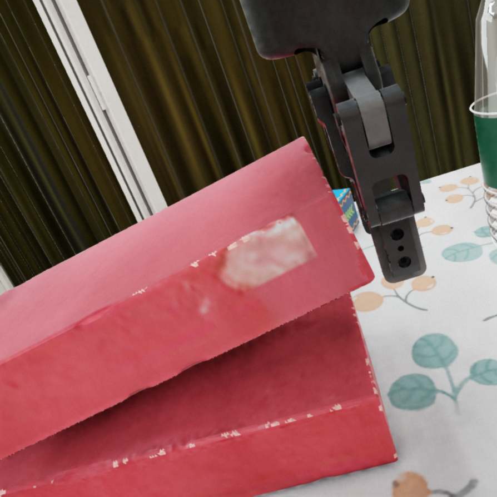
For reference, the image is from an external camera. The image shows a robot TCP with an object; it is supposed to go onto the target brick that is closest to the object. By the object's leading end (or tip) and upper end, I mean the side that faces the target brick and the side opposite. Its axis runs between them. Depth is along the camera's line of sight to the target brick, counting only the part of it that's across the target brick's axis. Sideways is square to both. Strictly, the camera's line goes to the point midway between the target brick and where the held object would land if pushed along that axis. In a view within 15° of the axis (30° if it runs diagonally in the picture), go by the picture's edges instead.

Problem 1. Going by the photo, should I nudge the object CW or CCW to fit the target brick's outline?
Nudge it 3° CW.

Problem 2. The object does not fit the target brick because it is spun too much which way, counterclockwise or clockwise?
counterclockwise

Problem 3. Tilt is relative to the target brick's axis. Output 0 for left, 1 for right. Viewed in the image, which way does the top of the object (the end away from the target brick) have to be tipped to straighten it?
1

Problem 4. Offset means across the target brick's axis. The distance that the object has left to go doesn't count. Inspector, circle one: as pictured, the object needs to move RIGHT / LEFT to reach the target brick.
Left

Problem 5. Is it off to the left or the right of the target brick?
right

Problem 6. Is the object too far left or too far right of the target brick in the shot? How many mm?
Right, 10.8 mm

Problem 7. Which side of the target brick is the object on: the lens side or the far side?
the lens side

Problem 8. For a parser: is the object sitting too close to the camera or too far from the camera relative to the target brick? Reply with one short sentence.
It is too close to the camera.

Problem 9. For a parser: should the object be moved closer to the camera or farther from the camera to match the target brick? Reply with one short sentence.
It should be moved farther from the camera.
